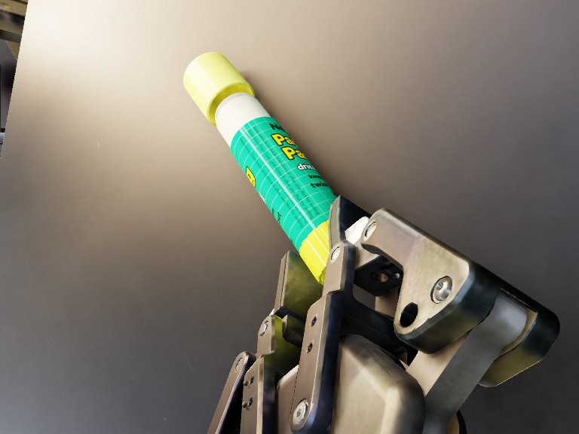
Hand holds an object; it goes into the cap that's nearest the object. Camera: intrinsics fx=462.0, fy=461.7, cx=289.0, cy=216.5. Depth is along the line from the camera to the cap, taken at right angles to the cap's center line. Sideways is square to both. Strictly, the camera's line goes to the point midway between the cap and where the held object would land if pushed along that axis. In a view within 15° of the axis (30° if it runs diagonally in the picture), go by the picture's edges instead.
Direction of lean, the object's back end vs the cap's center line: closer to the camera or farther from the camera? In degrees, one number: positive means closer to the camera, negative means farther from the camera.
2.7
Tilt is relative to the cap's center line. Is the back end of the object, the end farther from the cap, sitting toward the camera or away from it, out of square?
Toward the camera
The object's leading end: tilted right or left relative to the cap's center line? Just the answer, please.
right
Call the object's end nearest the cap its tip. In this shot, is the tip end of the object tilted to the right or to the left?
It's tilted to the right.
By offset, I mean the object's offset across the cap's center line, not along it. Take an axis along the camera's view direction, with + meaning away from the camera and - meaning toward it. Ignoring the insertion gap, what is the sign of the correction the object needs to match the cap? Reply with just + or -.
-
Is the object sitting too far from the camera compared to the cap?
Yes
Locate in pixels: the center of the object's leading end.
x=234, y=110
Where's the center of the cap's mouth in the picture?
x=231, y=105
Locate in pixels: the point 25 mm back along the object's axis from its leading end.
x=256, y=139
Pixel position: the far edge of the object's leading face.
x=244, y=122
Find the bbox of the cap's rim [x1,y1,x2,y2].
[208, 84, 253, 125]
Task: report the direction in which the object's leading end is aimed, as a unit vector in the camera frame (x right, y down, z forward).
[-0.51, -0.72, 0.47]
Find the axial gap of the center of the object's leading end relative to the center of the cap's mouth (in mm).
2.5
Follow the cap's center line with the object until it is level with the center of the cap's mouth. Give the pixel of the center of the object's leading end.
x=232, y=108
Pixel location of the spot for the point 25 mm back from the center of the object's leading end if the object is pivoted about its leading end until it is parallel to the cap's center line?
x=258, y=140
